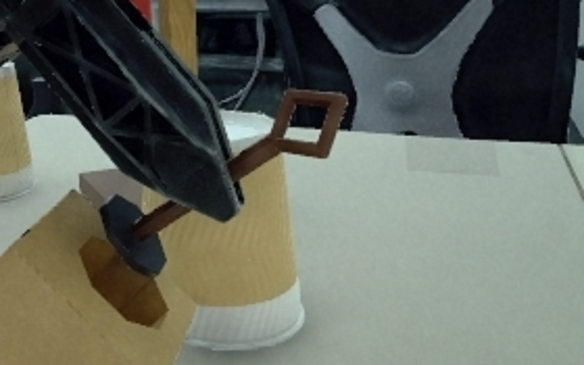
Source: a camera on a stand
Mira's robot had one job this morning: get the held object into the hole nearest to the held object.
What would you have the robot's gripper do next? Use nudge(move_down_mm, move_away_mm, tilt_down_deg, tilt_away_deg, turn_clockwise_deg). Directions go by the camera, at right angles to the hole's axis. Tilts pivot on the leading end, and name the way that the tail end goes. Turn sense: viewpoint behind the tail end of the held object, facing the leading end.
nudge(7.3, -6.0, -11, 0, 0)
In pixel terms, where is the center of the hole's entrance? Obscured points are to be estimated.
[124, 281]
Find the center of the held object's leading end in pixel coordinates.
[129, 238]
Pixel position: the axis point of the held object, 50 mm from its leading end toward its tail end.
[279, 140]
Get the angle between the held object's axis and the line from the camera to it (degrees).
65°
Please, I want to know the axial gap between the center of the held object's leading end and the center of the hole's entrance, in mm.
8 mm
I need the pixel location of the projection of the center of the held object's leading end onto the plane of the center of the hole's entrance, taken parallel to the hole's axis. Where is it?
[112, 254]
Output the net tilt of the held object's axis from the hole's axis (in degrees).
11°
